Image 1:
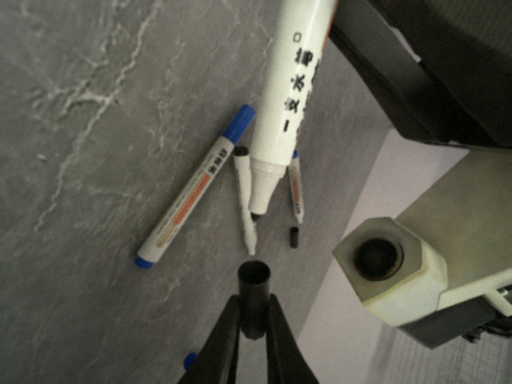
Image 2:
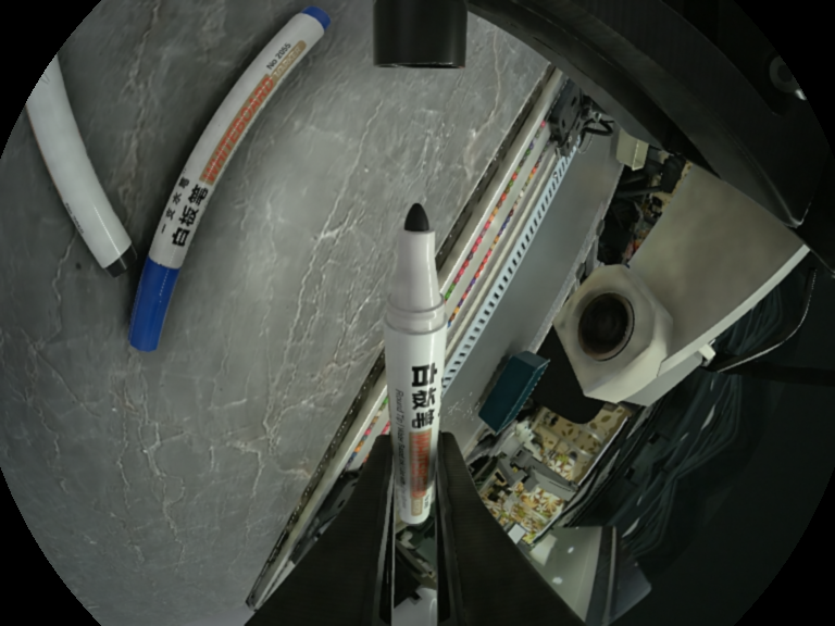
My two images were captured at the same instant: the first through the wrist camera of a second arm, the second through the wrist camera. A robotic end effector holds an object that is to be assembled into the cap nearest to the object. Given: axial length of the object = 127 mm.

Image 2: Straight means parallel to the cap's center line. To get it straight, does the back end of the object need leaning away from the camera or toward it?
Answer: Away from the camera
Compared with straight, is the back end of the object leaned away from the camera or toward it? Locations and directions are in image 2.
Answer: Toward the camera
